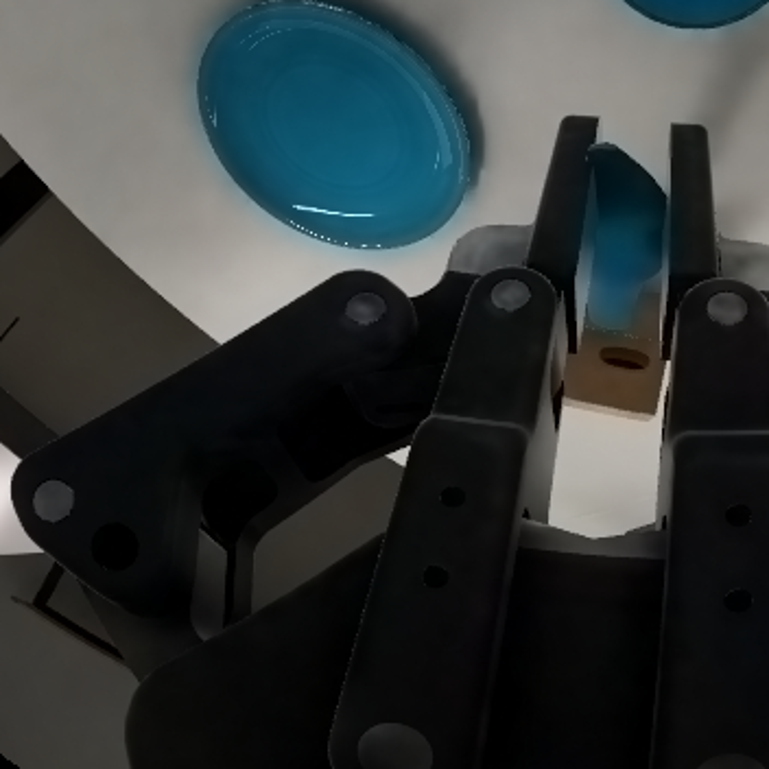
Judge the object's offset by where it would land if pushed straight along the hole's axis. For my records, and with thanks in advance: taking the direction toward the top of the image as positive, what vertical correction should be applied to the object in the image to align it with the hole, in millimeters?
-9.2 mm
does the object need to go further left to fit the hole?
no
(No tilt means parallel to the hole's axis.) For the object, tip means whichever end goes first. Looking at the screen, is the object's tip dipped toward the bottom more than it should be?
Yes
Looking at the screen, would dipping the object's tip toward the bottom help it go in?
No
